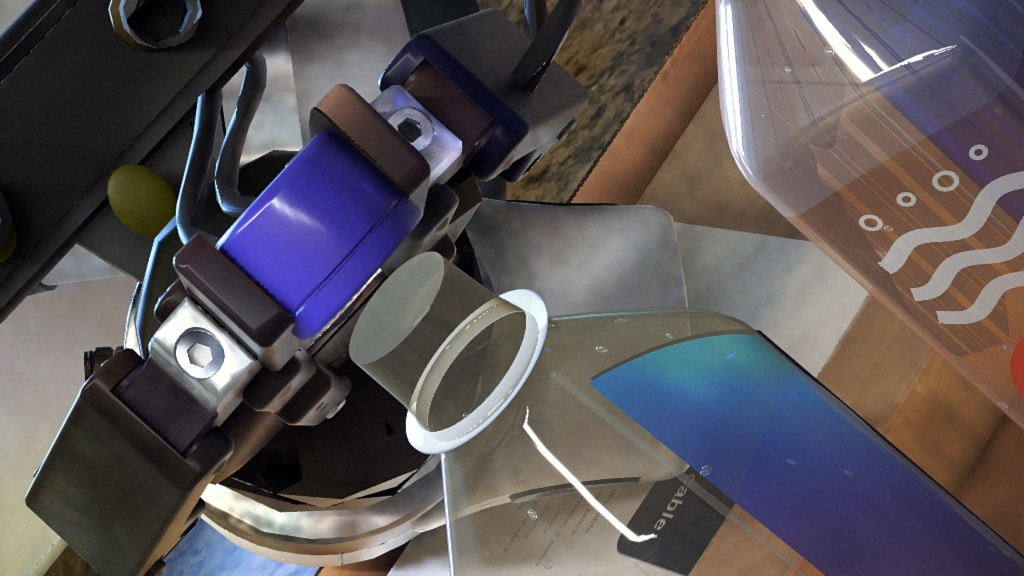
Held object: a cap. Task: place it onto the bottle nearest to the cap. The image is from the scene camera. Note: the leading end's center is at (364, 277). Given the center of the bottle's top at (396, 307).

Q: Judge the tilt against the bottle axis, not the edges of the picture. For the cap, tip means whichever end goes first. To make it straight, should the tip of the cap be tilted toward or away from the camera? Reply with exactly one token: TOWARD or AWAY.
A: AWAY

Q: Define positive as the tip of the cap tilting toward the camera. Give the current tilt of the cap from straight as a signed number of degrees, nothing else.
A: 19

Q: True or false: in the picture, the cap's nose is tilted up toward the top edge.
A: False

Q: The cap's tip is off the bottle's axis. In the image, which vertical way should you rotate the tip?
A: Up

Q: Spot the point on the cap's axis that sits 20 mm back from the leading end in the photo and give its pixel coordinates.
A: (274, 195)

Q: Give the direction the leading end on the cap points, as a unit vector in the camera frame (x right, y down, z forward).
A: [0.73, 0.68, 0.10]

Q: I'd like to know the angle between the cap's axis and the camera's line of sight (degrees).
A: 87°

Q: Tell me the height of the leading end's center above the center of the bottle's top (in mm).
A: 8 mm

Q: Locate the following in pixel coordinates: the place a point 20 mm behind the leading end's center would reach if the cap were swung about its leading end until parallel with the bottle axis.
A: (275, 206)

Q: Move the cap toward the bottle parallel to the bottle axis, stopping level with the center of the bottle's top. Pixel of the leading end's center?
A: (398, 304)

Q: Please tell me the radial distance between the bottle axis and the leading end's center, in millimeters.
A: 1 mm
